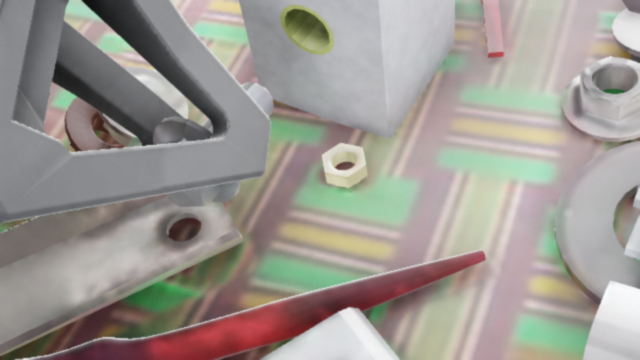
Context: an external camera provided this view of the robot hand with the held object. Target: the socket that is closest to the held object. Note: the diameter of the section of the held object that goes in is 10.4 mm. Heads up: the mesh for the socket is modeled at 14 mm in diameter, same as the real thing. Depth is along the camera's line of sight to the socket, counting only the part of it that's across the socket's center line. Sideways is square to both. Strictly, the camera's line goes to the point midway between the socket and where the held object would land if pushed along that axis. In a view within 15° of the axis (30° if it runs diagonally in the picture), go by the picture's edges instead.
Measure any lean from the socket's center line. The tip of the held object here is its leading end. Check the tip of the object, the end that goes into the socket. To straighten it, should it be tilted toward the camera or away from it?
Toward the camera
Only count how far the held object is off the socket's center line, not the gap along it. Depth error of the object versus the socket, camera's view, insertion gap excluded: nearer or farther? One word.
farther
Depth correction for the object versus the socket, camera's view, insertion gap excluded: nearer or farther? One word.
nearer
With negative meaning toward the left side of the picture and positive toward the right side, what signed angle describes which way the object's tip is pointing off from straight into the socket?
+4°
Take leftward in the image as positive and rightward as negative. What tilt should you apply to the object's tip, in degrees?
4°
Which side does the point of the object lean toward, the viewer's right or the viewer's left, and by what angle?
The viewer's right, 4°
